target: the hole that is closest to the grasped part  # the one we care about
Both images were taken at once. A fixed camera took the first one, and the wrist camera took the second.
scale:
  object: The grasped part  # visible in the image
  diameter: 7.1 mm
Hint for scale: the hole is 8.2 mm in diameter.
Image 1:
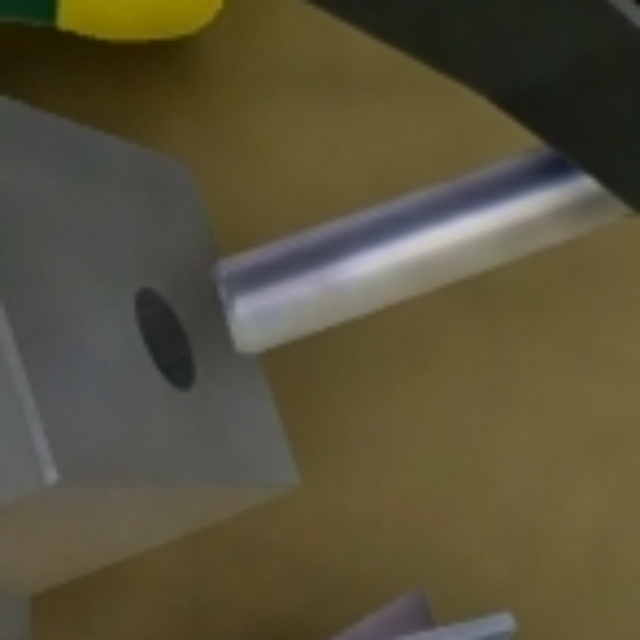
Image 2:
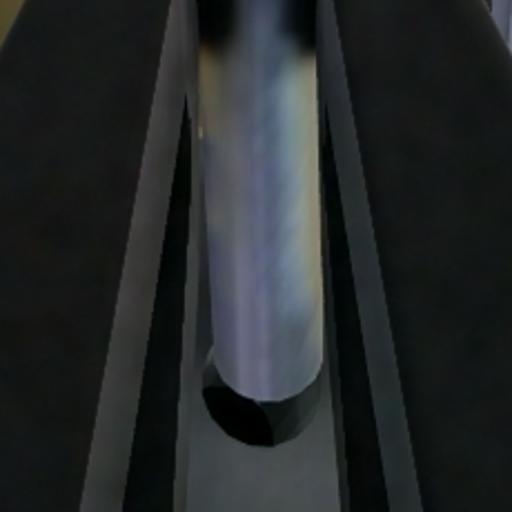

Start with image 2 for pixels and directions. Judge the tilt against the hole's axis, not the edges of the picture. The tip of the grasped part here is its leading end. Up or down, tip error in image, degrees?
Down 22°

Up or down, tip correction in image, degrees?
Up 22°

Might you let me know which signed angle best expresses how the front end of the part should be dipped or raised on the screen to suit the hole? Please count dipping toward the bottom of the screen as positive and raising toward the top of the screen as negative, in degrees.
-22°

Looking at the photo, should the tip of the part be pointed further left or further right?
It should be pointed further left.

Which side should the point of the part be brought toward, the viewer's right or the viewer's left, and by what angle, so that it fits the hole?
The viewer's left, 9°

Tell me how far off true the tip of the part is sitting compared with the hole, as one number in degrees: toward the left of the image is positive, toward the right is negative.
-9°
